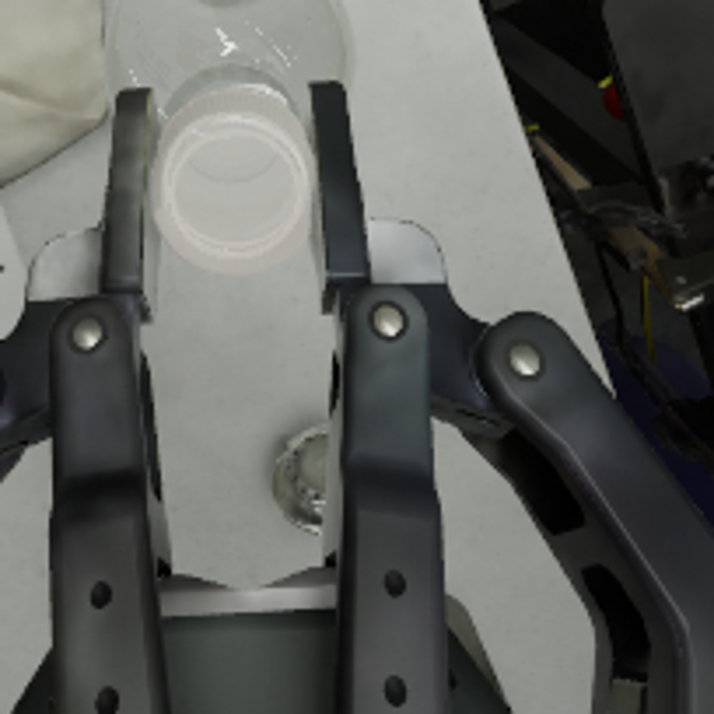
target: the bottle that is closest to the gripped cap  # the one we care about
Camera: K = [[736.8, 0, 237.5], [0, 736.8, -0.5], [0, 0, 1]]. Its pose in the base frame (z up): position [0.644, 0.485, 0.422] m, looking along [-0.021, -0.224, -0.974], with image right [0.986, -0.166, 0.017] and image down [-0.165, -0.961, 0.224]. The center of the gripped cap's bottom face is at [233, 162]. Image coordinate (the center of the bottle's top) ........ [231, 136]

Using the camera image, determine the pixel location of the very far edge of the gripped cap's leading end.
[235, 238]
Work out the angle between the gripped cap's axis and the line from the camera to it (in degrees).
17.1 degrees
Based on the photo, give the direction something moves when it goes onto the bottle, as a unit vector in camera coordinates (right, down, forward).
[-0.02, -0.22, 0.97]
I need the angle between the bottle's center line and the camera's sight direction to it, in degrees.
23.4 degrees
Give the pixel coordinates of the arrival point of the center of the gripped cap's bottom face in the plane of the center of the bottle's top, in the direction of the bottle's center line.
[233, 137]
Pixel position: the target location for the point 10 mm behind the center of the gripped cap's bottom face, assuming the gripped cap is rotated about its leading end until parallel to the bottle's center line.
[234, 186]
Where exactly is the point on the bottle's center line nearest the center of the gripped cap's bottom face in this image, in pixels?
[231, 161]
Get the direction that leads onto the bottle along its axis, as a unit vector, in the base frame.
[0.00, 0.00, -1.00]
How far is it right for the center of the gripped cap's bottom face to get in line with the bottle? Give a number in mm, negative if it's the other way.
0
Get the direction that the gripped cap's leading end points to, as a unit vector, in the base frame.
[-0.02, -0.14, -0.99]
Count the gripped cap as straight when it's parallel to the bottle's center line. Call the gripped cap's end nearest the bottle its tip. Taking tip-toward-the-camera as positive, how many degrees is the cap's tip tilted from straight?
-8.3 degrees
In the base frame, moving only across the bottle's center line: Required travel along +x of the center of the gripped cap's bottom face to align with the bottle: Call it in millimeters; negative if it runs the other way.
0
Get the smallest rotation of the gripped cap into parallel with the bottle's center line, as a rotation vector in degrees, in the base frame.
[8, -1, 0]
